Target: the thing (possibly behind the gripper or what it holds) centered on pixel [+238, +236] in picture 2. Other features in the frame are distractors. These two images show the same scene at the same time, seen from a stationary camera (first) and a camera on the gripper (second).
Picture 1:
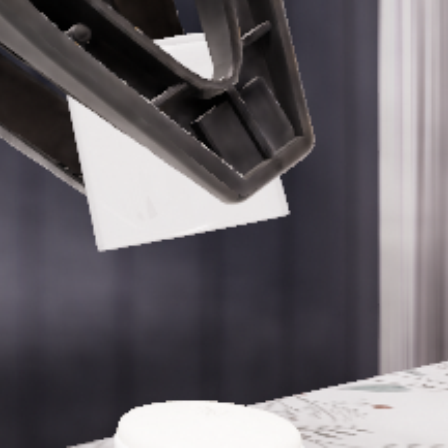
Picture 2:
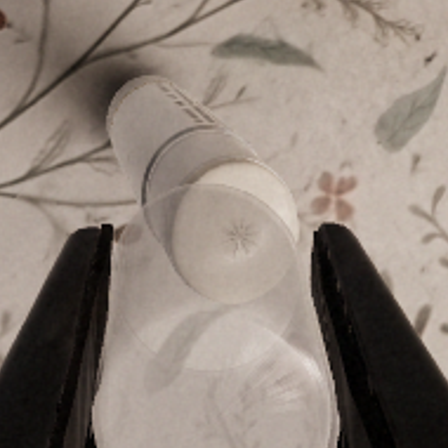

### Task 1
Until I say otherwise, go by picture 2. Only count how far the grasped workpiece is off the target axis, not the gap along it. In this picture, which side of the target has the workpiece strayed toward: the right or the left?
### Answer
It has strayed toward the left.
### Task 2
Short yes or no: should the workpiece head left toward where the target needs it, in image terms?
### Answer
No
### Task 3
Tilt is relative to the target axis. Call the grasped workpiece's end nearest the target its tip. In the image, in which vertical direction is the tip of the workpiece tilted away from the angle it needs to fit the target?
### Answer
Up
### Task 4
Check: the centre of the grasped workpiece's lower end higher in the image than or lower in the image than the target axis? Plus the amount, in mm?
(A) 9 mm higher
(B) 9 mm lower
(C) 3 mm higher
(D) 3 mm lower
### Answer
C
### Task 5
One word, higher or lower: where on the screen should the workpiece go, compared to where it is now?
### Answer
lower
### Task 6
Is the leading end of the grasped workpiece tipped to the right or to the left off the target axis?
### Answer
right
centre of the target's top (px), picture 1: (207, 410)
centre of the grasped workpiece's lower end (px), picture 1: (192, 233)
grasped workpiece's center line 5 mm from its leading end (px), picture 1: (184, 197)
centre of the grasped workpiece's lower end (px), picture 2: (207, 278)
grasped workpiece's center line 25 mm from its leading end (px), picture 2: (215, 423)
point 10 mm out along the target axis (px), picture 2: (257, 260)
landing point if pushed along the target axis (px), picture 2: (176, 223)
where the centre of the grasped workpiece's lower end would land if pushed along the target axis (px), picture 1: (193, 389)
